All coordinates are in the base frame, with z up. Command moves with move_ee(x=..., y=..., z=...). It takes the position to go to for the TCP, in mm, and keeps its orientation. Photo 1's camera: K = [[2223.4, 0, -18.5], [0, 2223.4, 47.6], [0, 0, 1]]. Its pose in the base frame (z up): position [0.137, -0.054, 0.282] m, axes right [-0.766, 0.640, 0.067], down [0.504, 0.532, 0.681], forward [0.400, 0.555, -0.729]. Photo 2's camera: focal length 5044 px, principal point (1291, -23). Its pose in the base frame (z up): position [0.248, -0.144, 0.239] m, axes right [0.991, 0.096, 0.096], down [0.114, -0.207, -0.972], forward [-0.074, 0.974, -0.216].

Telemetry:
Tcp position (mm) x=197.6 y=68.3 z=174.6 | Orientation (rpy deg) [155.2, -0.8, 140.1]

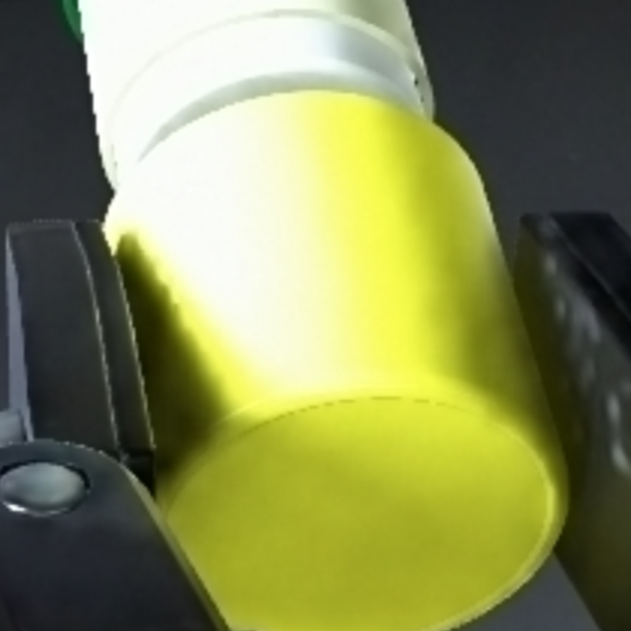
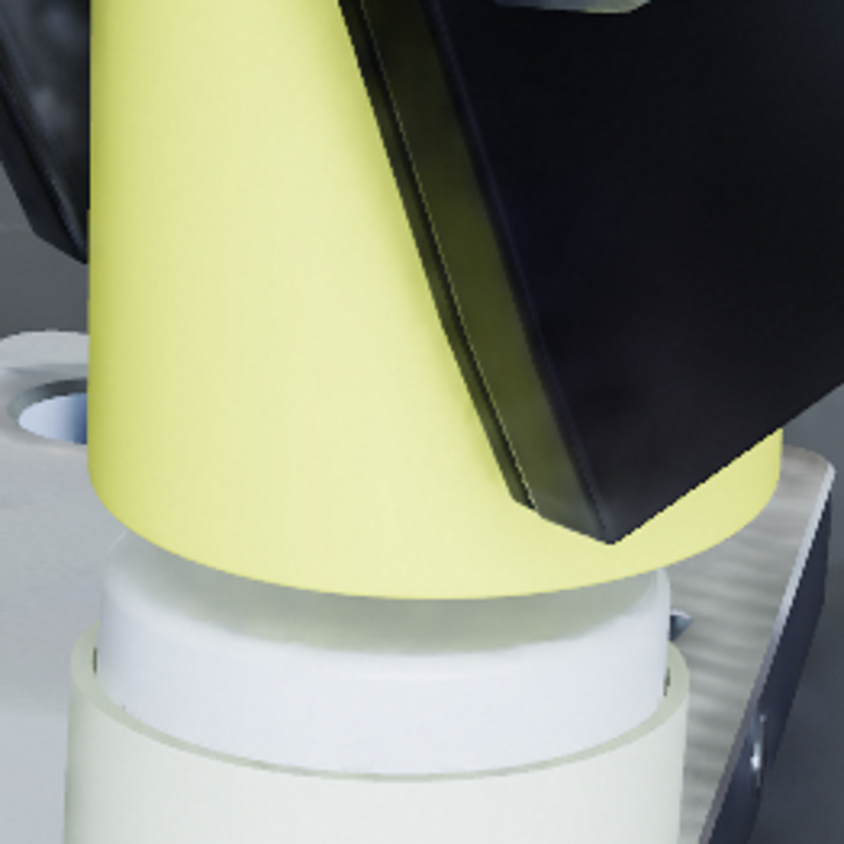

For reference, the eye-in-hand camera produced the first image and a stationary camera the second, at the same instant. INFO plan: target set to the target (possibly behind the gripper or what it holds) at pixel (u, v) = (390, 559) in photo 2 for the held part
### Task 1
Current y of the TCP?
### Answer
68.3 mm
